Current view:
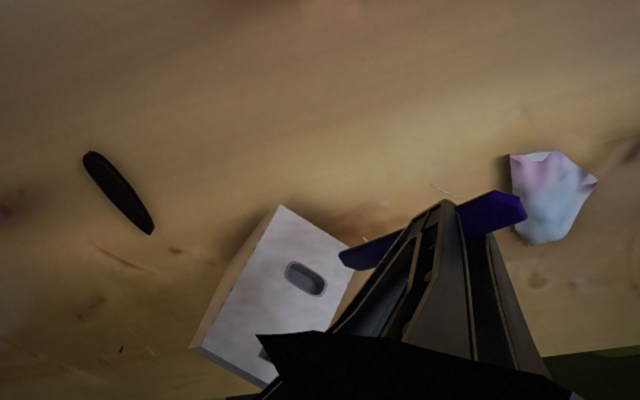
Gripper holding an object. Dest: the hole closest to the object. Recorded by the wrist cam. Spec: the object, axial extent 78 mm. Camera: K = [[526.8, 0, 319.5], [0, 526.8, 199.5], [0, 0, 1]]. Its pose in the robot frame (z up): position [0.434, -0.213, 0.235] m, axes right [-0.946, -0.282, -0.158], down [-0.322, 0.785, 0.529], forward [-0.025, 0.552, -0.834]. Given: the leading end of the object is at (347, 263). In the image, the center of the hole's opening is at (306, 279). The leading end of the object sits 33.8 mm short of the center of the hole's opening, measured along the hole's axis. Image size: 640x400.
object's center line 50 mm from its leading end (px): (438, 231)
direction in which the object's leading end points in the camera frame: [-0.44, 0.27, 0.85]
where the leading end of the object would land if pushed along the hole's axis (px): (312, 278)
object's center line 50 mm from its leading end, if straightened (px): (425, 229)
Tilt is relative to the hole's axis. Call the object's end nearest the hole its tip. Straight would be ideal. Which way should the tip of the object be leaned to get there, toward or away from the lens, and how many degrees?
Away from the lens, 4°
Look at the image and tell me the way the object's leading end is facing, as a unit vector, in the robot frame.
[0.31, 0.81, -0.50]
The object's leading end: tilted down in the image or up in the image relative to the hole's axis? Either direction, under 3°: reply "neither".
neither
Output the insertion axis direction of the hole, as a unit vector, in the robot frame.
[0.23, 0.81, -0.53]
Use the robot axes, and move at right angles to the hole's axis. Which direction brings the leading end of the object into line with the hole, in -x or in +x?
+x
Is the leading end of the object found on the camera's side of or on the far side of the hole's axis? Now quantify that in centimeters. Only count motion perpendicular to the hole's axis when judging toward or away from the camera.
far side, 0.3 cm
